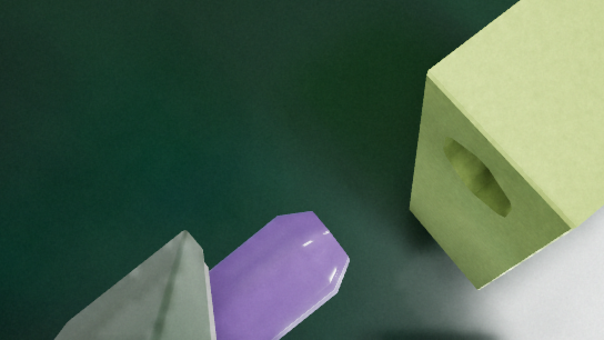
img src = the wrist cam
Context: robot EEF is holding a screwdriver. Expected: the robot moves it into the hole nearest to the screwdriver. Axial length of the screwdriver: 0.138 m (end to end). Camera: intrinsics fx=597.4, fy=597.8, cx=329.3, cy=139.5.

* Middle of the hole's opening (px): (475, 177)
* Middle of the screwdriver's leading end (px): (331, 235)
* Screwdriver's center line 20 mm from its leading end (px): (234, 313)
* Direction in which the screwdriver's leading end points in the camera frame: [0.78, -0.61, 0.14]
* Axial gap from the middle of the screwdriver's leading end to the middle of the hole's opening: 26.1 mm
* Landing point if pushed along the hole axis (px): (450, 141)
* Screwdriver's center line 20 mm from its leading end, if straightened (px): (234, 311)
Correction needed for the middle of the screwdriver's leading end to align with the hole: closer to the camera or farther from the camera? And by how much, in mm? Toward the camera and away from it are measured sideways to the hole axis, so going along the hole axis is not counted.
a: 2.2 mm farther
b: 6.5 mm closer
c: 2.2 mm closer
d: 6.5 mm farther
a
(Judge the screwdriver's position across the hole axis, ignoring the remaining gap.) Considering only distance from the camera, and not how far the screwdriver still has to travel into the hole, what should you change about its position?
Move it farther from the camera
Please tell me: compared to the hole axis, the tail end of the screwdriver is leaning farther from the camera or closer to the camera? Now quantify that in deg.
Closer, 1°
